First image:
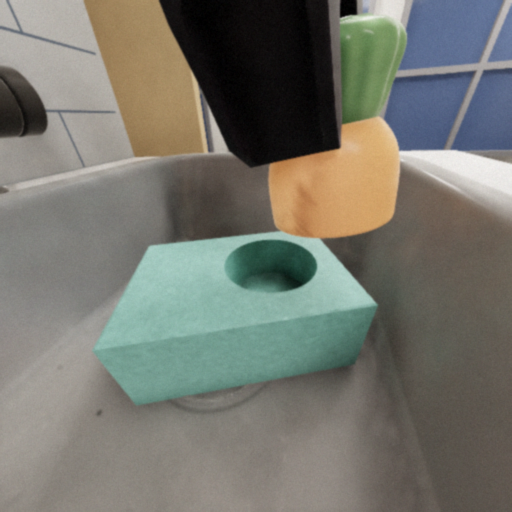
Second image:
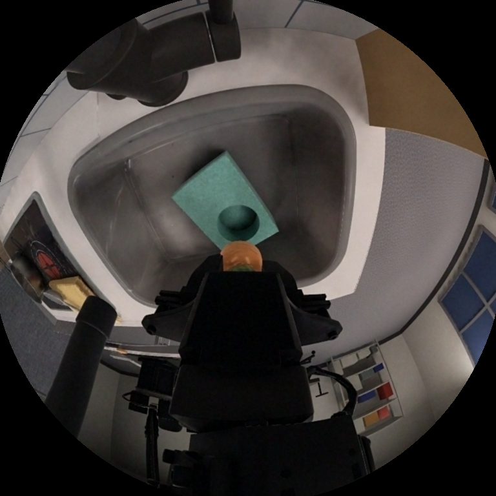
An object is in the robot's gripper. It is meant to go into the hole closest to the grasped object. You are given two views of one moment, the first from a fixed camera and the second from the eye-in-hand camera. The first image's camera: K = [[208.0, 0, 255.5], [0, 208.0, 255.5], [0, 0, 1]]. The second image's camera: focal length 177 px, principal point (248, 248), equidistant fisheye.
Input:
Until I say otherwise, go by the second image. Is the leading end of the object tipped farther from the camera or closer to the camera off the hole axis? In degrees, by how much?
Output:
farther, 9°
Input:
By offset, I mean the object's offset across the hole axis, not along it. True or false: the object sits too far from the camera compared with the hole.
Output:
True
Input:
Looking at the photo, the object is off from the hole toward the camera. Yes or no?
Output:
No
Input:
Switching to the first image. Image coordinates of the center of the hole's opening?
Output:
(269, 261)
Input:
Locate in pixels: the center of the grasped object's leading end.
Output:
(328, 214)
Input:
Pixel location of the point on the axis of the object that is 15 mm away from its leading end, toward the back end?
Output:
(327, 168)
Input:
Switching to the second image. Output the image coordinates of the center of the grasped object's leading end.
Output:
(240, 259)
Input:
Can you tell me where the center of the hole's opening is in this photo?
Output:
(238, 224)
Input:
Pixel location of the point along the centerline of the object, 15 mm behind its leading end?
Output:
(240, 268)
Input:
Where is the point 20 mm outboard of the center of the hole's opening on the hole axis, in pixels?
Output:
(238, 235)
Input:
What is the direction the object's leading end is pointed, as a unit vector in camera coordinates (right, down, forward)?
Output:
[-0.07, -0.46, 0.89]
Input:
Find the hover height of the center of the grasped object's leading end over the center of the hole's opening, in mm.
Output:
25 mm
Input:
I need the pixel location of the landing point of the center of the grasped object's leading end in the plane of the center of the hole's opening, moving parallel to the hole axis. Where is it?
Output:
(239, 243)
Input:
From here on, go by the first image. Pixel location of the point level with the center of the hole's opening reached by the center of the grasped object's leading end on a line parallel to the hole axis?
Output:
(319, 271)
